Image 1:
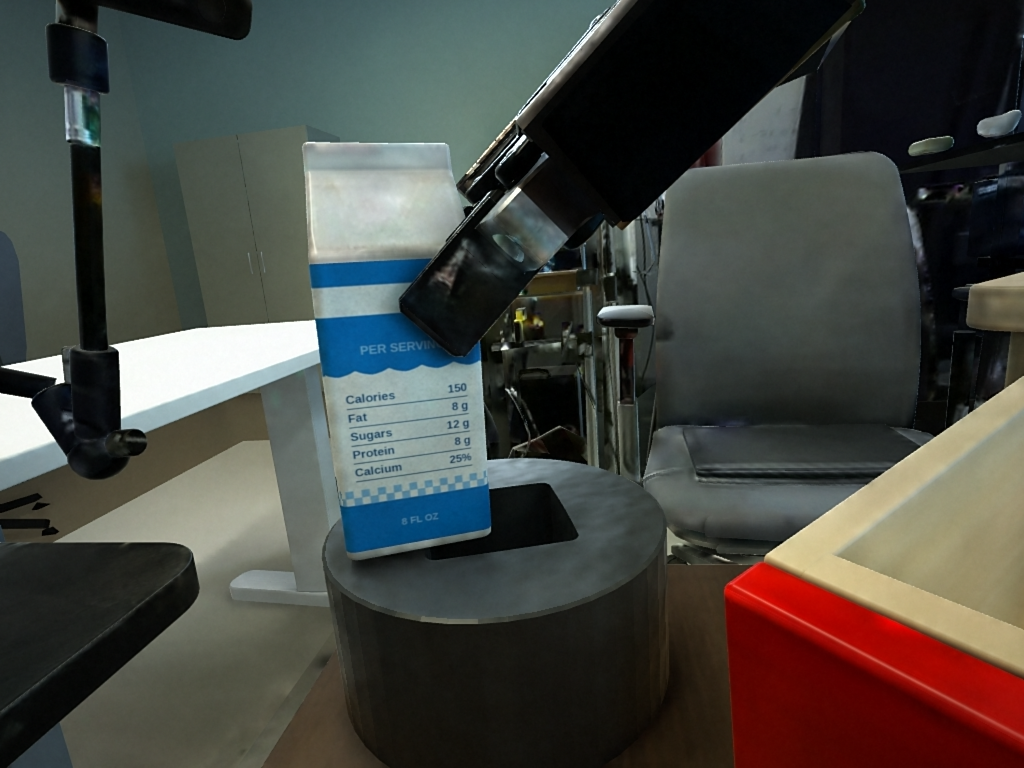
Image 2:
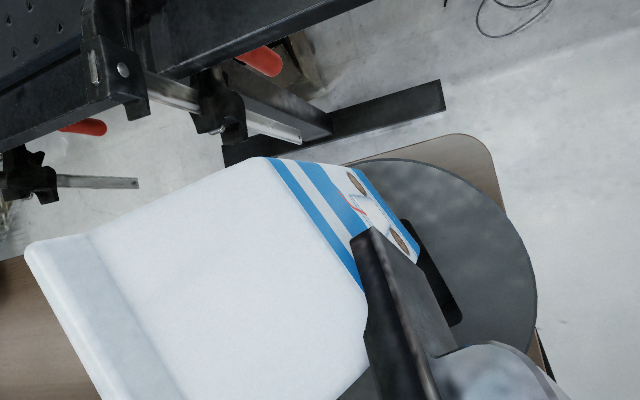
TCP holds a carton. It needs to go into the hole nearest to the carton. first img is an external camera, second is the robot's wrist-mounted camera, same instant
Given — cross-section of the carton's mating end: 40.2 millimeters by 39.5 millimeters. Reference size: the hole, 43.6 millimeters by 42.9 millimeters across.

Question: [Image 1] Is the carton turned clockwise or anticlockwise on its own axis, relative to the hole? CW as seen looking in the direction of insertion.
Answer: Anticlockwise

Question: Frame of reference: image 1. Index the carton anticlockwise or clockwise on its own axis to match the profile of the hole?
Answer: Clockwise

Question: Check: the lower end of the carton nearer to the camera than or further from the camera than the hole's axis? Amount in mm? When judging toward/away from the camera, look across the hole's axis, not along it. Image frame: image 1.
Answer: Nearer, 1.1 mm

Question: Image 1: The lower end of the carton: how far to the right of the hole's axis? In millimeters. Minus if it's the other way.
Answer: -24.2

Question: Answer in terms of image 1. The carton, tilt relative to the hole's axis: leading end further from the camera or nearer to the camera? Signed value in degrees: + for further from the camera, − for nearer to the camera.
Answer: 0

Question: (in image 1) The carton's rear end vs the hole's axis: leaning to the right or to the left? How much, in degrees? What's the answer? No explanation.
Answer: Right, 1°

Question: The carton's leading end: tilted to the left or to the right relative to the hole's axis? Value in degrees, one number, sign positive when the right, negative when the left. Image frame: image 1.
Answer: -1

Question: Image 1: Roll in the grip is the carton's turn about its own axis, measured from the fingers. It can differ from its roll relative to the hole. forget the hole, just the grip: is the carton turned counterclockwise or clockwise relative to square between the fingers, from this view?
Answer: counterclockwise

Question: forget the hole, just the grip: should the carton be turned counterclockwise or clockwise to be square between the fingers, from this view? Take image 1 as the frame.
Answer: clockwise
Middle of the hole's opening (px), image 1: [494, 516]
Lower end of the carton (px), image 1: [414, 520]
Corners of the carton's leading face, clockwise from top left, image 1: [346, 505], [465, 486], [493, 537], [347, 564]
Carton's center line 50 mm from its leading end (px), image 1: [398, 355]
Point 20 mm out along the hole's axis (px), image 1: [489, 454]
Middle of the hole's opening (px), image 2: [385, 290]
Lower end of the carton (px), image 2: [351, 237]
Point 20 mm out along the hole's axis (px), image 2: [374, 307]
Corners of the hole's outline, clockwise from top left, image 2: [314, 263], [406, 214], [467, 321], [365, 362]
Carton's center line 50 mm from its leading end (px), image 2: [301, 267]
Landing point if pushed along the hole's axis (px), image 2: [353, 236]
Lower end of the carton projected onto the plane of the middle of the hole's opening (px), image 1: [415, 528]
